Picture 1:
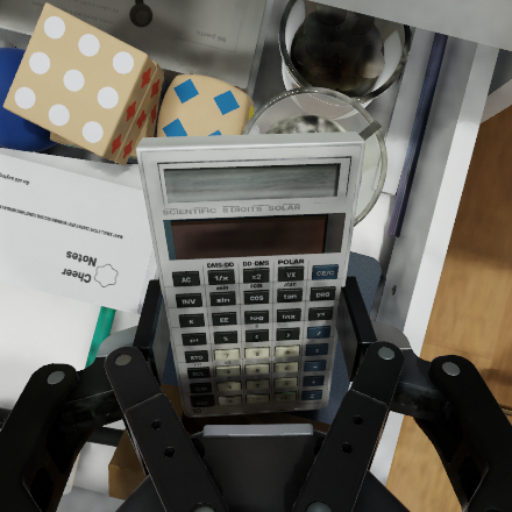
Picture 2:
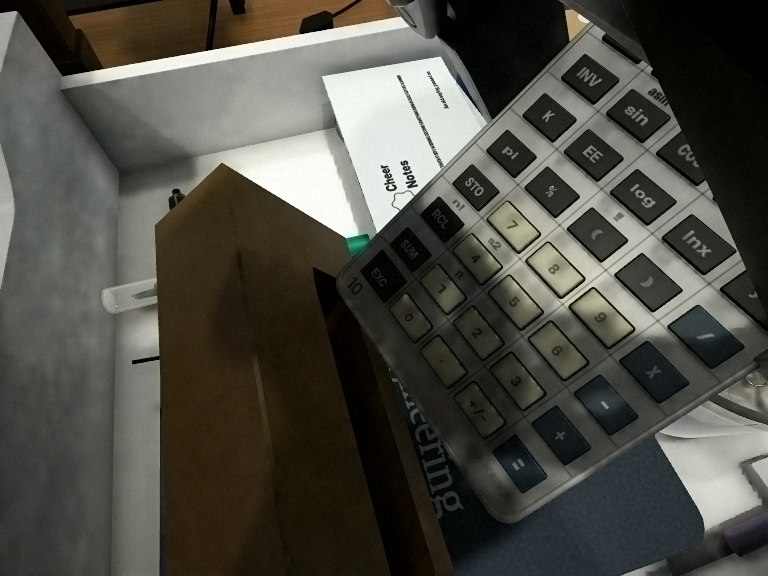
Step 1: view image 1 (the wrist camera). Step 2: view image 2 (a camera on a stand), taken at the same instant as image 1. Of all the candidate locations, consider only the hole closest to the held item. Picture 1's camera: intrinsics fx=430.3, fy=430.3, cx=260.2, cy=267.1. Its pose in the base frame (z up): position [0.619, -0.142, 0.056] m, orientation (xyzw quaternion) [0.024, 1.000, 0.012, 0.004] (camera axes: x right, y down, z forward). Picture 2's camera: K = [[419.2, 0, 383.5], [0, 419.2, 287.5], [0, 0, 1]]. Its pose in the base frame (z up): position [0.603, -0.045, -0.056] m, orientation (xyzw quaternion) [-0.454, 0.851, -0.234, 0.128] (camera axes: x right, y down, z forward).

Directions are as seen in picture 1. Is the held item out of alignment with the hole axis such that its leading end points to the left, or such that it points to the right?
right

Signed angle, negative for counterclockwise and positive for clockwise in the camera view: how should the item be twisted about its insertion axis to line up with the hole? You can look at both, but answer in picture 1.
12.3°

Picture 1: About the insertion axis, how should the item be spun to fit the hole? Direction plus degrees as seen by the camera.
CW 12.3°

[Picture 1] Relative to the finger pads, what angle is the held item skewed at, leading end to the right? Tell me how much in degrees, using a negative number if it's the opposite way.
0.2

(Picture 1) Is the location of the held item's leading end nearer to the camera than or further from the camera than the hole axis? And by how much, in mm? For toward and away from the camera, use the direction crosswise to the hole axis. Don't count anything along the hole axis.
further, 10.8 mm

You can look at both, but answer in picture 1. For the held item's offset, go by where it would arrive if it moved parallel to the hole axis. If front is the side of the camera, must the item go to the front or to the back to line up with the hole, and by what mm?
To the front, 10.8 mm.
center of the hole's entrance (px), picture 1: (253, 433)
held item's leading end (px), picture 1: (256, 404)
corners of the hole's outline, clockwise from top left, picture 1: (184, 401), (327, 437), (327, 466), (174, 429)
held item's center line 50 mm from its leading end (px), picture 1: (254, 333)
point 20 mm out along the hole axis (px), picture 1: (261, 409)
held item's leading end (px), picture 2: (412, 387)
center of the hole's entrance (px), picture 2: (366, 403)
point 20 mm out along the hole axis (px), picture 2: (438, 366)
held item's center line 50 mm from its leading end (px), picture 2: (579, 250)
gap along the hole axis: 7.3 mm
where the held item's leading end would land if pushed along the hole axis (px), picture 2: (389, 399)
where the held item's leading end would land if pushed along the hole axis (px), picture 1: (253, 413)

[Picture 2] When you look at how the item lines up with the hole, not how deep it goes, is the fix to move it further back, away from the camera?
No

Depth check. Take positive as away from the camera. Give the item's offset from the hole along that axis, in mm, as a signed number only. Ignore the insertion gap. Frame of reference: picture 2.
+11.2
